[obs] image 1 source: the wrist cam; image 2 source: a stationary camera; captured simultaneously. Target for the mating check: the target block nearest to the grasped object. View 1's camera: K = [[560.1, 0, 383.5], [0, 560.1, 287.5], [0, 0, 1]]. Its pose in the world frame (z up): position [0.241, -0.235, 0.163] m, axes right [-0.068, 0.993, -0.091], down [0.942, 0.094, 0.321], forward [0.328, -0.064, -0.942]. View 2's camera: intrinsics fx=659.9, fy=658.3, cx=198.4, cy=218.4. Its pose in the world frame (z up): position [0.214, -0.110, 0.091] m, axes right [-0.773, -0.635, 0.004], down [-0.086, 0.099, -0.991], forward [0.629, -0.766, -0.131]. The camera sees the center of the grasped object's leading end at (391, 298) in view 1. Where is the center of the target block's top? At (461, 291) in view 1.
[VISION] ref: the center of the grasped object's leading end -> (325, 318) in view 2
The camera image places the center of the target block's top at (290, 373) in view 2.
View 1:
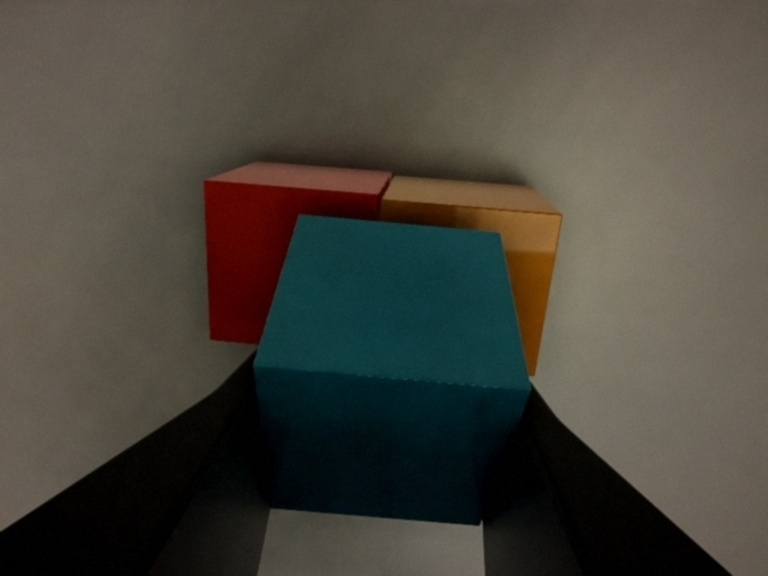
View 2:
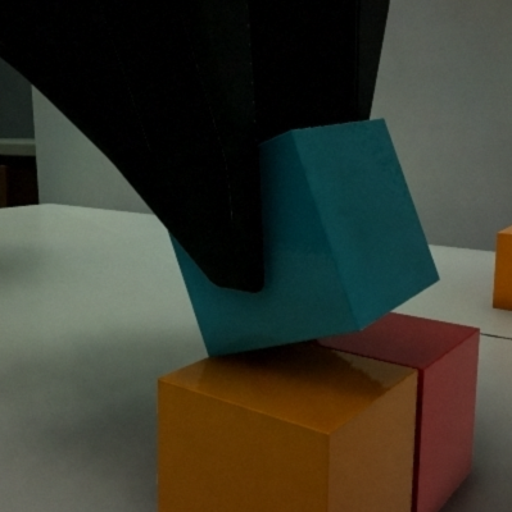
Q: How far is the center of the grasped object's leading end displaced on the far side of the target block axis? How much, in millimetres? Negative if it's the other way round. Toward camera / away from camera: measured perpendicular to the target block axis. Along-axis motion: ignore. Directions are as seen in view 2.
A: 13.6
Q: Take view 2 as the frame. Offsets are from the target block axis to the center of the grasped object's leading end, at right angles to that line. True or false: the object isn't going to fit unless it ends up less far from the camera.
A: True
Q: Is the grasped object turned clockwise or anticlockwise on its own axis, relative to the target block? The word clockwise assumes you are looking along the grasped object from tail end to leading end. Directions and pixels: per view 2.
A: clockwise
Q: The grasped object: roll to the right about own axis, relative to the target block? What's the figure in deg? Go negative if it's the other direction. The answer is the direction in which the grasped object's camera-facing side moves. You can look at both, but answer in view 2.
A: -1.9
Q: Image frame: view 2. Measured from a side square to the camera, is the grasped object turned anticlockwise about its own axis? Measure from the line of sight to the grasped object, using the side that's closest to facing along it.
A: no
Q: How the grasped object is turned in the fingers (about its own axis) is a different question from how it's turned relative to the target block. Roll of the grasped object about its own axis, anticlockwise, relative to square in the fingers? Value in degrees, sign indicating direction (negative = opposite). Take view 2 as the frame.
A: -1.5
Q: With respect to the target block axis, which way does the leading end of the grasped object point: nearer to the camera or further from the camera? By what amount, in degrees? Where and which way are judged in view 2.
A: nearer, 7.4°
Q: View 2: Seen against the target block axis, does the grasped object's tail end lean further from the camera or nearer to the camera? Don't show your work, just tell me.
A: further
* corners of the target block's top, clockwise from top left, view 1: (380, 197), (564, 213), (535, 378), (369, 361)
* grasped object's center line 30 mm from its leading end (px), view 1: (385, 409)
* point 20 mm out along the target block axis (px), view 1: (464, 325)
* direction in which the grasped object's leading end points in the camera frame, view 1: [0.05, -0.64, 0.77]
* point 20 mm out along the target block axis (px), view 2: (292, 280)
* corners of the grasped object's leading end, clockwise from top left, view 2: (208, 358), (302, 310), (441, 280), (360, 331)
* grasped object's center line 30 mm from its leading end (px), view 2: (283, 194)
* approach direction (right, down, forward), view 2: [0.00, 0.99, 0.13]
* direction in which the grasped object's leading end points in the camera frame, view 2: [0.31, 0.95, -0.05]
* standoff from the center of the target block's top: 8.4 mm
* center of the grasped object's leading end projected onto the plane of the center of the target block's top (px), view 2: (324, 354)
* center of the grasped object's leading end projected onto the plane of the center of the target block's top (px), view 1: (394, 286)
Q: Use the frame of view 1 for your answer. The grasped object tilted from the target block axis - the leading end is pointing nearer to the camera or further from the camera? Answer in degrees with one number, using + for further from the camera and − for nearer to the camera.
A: -21.0
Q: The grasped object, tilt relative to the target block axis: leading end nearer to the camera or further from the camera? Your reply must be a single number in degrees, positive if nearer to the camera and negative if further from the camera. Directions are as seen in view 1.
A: 21.0
